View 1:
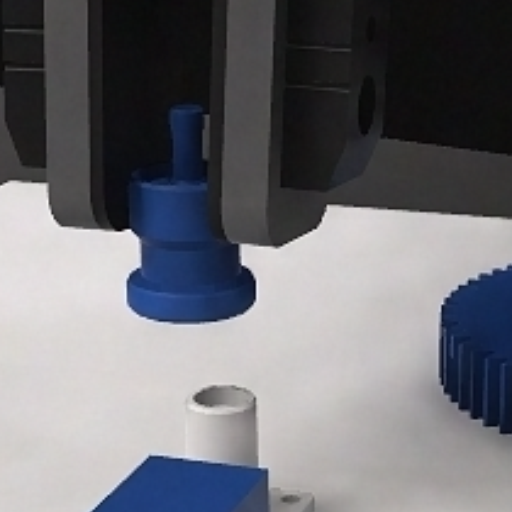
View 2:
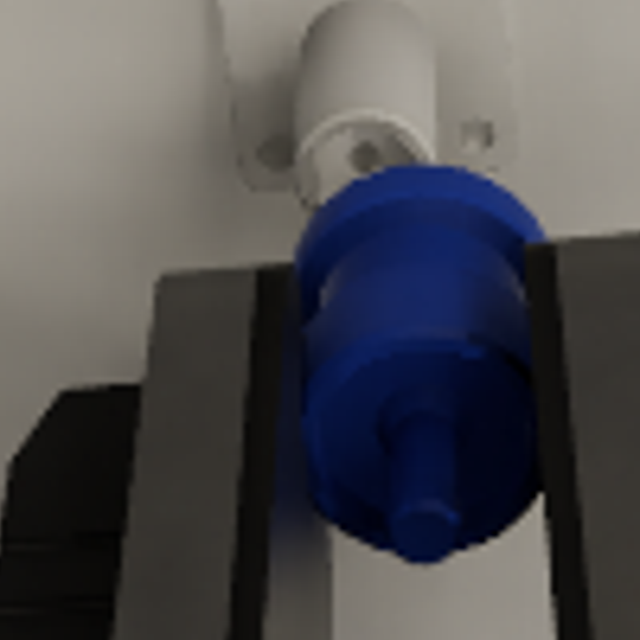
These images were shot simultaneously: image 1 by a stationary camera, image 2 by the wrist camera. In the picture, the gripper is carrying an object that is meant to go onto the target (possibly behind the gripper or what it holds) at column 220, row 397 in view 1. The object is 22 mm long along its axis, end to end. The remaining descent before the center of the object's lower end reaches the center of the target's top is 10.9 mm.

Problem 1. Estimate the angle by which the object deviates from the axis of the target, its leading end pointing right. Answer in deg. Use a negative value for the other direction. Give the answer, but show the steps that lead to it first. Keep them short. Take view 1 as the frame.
Leading end at [191, 304]
20 mm back along its center line: [187, 129]
If it were straight, that would be at [185, 130]
The difference has a component of 2.1 px right
At about 9.19 px/mm, that's 2.1 / 9.19 = 0.2 mm
Its rear end leans asin(0.2 / 20) = 1° that way, so its leading end points left
Final answer: -1

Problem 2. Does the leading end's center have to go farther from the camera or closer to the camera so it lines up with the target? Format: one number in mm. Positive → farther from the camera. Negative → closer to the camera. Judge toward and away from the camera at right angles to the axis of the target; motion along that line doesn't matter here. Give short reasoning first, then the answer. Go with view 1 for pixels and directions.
View 1: leading end at [191, 304], target at [220, 397]
View 2: leading end at [423, 277], target at [365, 178]
Let g be the gap along the axis, d the offset away from view 1's camera, and s the offset to the right in view 1
s ≈ -2.9 mm
In view 1 it looks 10.6 mm out along the axis: 0.93 g + 0.36 d = 10.6
In view 2 it looks 5.2 mm out along the axis: 0.5 g + 0.76 d + 0.41 s = 5.2
Solving: g = 10.9 mm, d = 1.2 mm
Final answer: -1.2

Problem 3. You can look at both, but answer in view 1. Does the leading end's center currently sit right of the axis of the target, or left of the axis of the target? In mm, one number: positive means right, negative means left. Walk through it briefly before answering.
Leading end at [191, 304], target at [220, 397]
Gap along the axis ≈ 10.9 mm
Pushed straight on, it lands at [195, 394]
Its miss has a component of 25.5 px left
Scale that way ≈ 8.72 px/mm
Offset = 25.5 / 8.72 = 2.9 mm
Final answer: -2.9
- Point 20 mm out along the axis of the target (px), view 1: [215, 228]
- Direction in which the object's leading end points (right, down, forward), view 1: [0.00, 0.94, 0.35]
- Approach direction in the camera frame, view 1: [0.01, 0.93, 0.36]
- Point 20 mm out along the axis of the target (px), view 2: [362, 377]
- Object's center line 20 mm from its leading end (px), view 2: [423, 504]
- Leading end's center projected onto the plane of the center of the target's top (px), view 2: [421, 175]
